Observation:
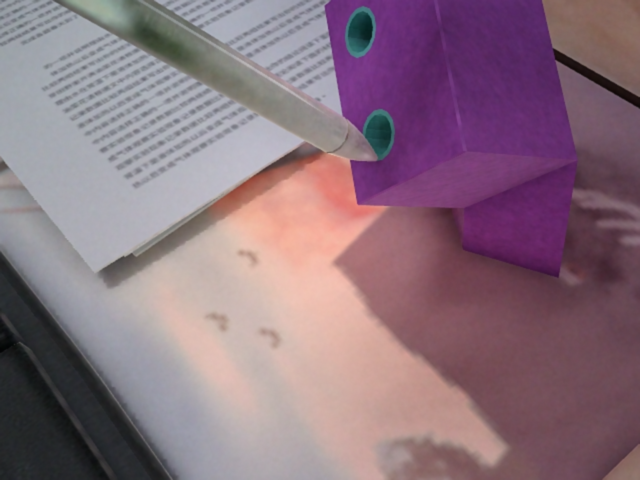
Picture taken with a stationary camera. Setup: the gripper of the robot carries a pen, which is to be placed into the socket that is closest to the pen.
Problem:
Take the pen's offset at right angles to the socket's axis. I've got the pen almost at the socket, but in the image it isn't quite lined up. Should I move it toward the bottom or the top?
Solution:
top
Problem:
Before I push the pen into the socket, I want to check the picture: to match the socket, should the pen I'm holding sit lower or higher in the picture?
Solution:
higher
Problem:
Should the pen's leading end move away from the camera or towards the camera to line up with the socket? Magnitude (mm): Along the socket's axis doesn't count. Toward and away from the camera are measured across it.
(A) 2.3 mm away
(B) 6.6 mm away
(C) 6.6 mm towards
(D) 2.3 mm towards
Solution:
B
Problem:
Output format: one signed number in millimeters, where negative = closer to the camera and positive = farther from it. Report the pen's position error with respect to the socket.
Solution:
-6.6
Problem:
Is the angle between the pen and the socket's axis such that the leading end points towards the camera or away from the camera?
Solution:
Away
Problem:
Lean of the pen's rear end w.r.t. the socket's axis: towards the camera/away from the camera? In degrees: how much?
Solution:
Towards, 10°
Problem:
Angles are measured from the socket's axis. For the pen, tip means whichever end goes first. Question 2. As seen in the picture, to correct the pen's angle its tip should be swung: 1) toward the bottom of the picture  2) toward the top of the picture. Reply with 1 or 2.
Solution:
2
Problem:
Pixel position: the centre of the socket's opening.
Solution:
(378, 135)
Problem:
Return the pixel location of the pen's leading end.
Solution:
(375, 158)
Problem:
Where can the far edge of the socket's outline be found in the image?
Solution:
(365, 134)
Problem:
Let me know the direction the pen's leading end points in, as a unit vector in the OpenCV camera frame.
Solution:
[0.65, 0.29, 0.71]
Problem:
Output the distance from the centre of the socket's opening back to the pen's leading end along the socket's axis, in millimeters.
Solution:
5.4 mm
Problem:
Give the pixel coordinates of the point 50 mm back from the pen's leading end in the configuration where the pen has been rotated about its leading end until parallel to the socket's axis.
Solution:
(209, 147)
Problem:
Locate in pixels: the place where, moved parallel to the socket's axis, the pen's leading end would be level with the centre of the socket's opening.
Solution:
(391, 159)
